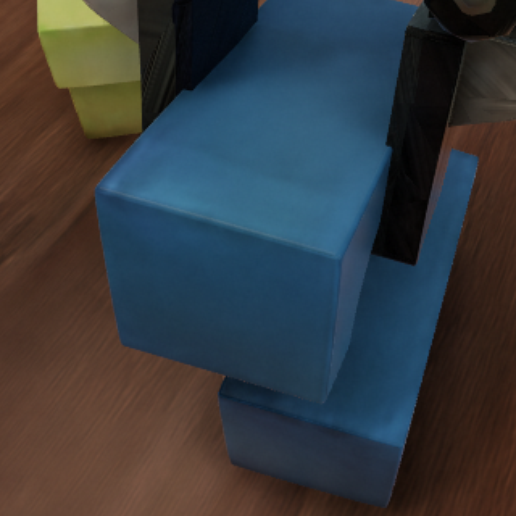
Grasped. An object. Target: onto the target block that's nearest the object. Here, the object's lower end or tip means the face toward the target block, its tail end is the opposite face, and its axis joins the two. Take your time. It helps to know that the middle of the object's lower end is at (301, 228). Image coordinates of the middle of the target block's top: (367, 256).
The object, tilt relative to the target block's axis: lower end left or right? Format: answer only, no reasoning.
Left

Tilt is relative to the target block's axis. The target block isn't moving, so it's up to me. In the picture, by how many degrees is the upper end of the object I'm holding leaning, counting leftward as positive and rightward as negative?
-2°

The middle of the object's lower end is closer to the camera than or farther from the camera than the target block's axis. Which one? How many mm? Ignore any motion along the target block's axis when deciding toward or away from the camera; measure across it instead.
Farther, 1.6 mm

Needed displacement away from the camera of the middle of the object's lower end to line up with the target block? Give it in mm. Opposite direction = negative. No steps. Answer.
-1.6

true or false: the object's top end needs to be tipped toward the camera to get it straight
true

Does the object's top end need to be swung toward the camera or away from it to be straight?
The top end needs to be swung toward the camera.

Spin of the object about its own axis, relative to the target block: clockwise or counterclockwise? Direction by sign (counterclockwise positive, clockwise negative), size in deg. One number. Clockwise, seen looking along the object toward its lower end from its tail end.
-1

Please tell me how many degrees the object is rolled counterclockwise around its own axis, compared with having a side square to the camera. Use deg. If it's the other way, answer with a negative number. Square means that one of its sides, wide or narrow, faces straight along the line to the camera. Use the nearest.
-18

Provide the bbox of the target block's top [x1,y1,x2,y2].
[211, 117, 482, 450]

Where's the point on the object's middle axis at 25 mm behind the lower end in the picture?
(309, 104)

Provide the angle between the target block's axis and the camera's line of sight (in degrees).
34°

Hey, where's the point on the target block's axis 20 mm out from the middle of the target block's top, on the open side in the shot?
(377, 181)

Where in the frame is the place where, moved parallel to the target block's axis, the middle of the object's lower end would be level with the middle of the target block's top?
(301, 246)
